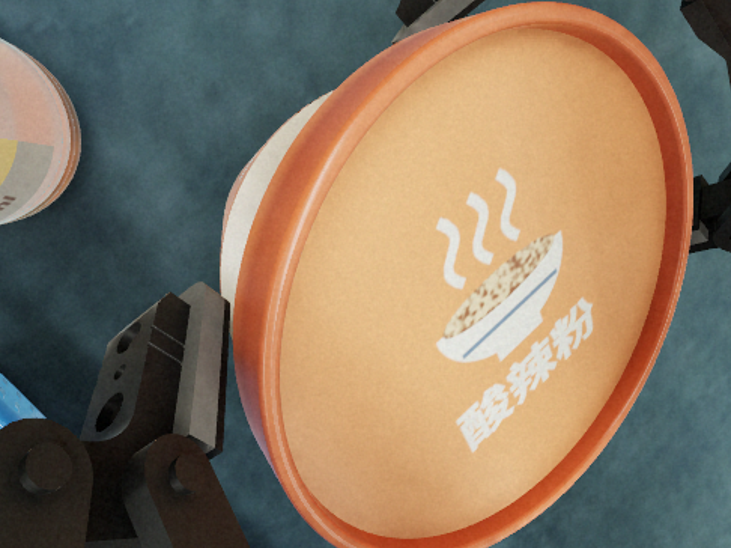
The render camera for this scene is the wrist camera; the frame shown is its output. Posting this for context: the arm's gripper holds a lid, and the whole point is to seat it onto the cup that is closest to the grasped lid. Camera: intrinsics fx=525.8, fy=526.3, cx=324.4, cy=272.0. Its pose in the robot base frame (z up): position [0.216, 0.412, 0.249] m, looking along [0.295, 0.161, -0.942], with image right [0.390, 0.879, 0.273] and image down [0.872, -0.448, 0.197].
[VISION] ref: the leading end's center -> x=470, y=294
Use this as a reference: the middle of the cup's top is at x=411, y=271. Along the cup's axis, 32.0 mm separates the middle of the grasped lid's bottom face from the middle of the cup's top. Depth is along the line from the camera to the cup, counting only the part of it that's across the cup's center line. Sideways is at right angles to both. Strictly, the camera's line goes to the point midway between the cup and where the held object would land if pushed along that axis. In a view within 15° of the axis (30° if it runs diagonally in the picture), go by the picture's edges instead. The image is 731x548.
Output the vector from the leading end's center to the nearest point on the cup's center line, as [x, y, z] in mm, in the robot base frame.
[0.5, -0.4, 0.0]

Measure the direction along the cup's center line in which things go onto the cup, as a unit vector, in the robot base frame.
[0.00, 0.00, -1.00]

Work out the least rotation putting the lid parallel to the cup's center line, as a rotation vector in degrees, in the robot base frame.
[10, -10, 0]

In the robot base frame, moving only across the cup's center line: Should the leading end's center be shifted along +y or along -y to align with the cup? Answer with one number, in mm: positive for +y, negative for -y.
-0.4

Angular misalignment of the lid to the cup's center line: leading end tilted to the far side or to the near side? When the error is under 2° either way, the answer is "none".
Near side

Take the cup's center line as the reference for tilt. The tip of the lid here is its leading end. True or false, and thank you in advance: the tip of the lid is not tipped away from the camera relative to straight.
True

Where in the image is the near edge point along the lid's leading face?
x=259, y=198

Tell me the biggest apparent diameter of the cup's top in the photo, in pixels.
379 px

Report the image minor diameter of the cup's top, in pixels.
339 px

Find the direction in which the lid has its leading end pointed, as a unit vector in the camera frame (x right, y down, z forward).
[-0.49, -0.27, 0.83]

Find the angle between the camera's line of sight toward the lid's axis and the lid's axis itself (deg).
48.8°

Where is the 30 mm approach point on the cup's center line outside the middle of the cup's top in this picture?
x=465, y=295

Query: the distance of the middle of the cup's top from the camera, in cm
15.5 cm

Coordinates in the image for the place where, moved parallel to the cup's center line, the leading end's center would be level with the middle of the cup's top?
x=412, y=268
